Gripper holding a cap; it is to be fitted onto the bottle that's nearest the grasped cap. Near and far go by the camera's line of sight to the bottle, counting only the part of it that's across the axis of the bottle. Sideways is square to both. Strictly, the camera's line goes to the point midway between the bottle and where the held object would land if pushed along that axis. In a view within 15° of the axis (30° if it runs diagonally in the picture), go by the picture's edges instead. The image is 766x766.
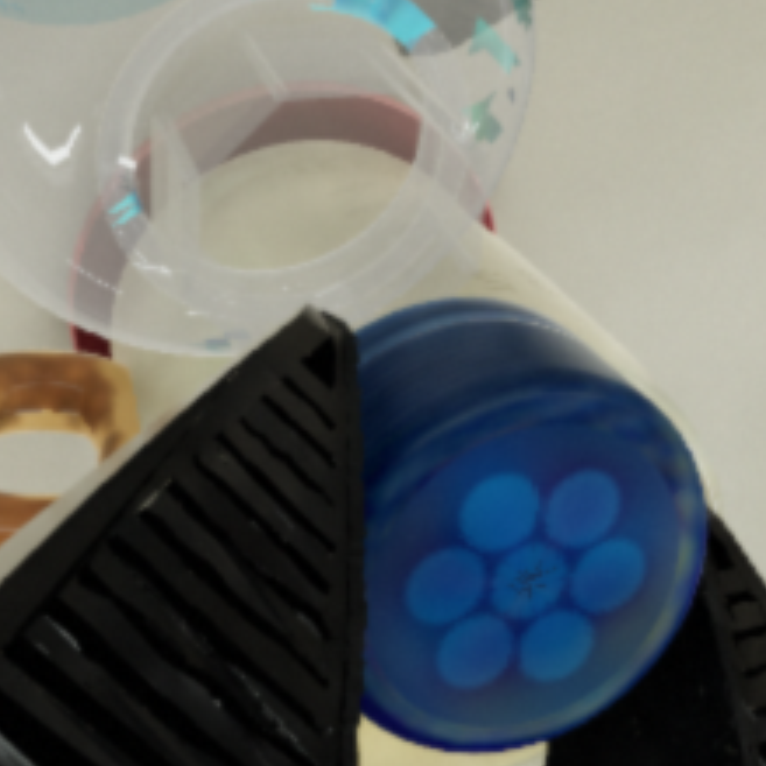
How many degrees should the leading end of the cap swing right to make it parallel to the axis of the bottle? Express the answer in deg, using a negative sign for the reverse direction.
6
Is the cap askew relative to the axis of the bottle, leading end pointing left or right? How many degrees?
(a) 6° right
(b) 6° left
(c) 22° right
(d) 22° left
b
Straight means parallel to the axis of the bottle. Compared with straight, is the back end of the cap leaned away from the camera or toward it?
Toward the camera
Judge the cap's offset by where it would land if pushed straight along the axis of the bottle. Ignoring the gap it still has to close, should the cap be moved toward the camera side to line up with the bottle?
Yes
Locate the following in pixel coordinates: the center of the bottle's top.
(337, 226)
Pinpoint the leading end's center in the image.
(438, 484)
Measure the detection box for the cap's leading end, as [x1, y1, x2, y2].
[244, 294, 617, 658]
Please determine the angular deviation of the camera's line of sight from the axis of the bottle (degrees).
30°
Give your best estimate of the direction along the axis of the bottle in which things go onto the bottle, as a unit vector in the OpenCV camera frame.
[-0.32, -0.35, 0.88]
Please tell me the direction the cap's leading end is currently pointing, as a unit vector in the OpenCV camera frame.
[-0.38, -0.22, 0.90]
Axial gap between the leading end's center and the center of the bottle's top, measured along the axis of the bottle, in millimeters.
9.5 mm
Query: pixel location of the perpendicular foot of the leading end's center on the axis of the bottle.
(373, 281)
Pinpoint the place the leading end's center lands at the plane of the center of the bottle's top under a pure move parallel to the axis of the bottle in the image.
(400, 422)
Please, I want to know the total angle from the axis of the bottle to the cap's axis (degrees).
8°
